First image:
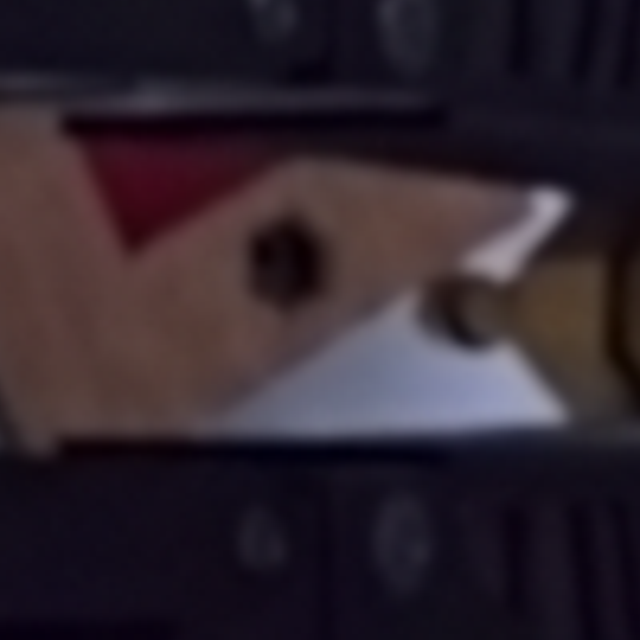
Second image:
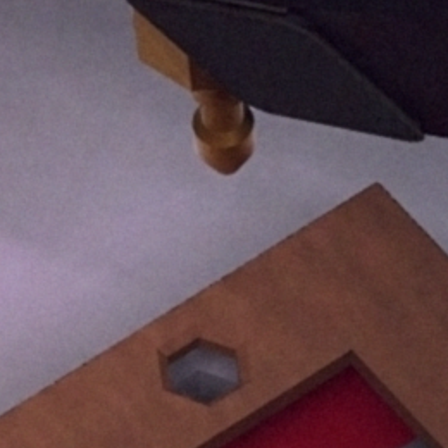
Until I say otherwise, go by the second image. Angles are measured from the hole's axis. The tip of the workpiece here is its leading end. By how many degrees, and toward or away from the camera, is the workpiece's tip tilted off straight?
2 degrees, away from the camera.
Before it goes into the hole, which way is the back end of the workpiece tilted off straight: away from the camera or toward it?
The back end is tilted 2° toward the camera.
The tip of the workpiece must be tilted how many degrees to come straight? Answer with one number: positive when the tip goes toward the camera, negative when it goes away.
+2°
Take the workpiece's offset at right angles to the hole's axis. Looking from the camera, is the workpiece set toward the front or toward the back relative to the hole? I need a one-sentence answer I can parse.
It is set toward the back.
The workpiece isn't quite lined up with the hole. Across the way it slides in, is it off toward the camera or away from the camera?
away
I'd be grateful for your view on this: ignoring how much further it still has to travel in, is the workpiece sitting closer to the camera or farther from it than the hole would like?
farther
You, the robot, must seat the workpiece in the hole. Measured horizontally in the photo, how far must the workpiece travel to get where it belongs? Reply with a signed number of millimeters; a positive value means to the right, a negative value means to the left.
-2 mm
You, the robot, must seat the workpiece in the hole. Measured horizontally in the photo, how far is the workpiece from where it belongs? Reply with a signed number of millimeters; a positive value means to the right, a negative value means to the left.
+2 mm
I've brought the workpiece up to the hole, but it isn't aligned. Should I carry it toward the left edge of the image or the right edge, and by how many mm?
The left edge, 2 mm
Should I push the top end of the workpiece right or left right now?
Right
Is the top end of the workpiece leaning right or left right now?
Left
